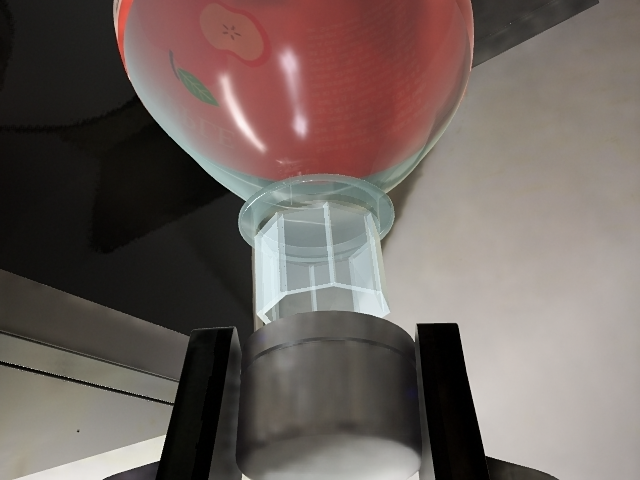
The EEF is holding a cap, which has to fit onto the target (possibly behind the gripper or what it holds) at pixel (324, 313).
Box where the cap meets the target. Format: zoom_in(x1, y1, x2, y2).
zoom_in(160, 190, 450, 480)
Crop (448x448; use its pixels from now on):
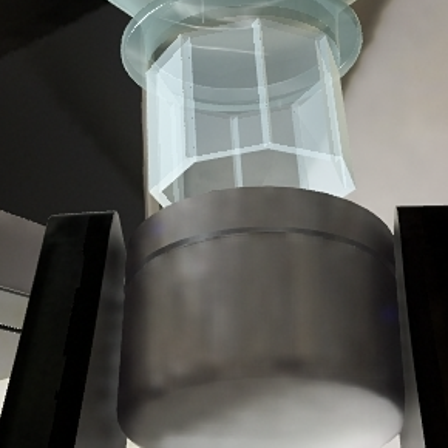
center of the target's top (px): (253, 190)
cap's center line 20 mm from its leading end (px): (264, 429)
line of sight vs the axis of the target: 66°
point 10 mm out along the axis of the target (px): (259, 268)
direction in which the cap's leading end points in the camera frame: [-0.01, -0.78, 0.63]
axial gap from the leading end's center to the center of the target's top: 10 mm
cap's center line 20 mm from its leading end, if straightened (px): (276, 436)
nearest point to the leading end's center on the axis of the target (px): (259, 265)
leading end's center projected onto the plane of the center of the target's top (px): (255, 179)

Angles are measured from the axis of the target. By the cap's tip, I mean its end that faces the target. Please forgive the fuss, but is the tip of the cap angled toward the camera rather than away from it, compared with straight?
No

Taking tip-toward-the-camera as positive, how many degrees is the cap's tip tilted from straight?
-9 degrees

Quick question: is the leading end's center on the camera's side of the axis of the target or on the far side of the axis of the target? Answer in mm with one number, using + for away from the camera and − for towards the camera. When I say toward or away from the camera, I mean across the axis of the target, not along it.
-3

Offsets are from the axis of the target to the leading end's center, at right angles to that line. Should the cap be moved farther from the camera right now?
Yes

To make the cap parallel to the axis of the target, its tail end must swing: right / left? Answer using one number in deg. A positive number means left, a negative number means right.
-3

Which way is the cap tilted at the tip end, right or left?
Right

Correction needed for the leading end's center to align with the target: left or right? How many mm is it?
0 mm
